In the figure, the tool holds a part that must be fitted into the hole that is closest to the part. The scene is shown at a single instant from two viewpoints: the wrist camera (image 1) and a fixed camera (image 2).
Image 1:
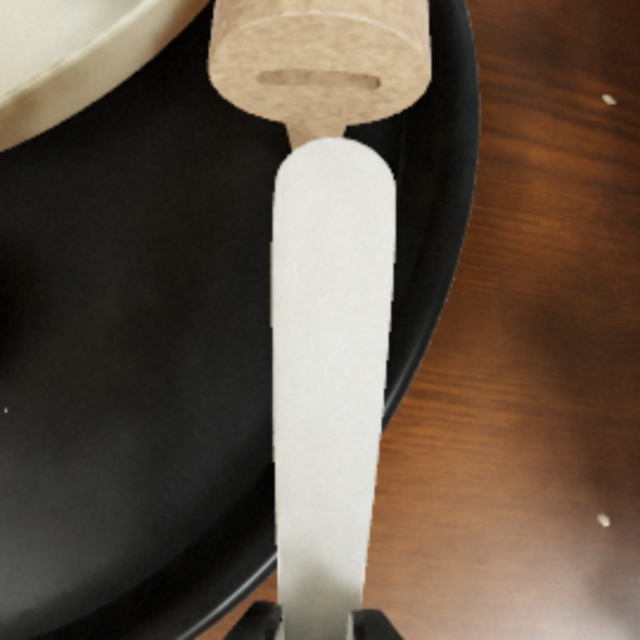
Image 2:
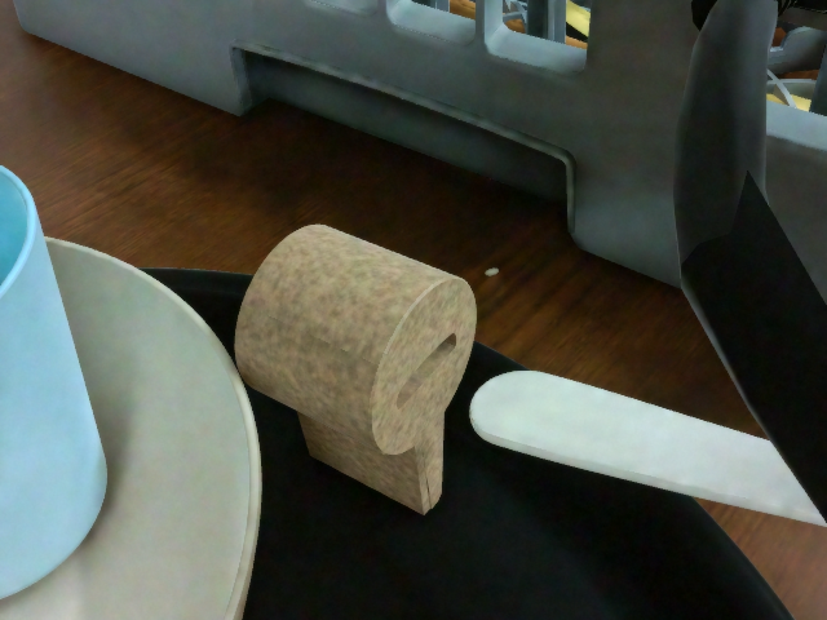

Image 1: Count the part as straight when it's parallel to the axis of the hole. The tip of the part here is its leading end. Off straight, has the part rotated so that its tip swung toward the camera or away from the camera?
Away from the camera
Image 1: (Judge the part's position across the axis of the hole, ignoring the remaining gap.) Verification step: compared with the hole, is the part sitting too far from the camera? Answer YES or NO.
YES
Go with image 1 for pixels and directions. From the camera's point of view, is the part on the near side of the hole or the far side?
The far side.
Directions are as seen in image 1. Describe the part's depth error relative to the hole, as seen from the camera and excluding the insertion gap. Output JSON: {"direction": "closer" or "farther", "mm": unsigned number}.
{"direction": "farther", "mm": 6.0}
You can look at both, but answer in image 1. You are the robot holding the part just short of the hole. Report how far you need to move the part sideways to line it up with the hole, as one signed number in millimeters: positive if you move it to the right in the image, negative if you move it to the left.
-3.8 mm
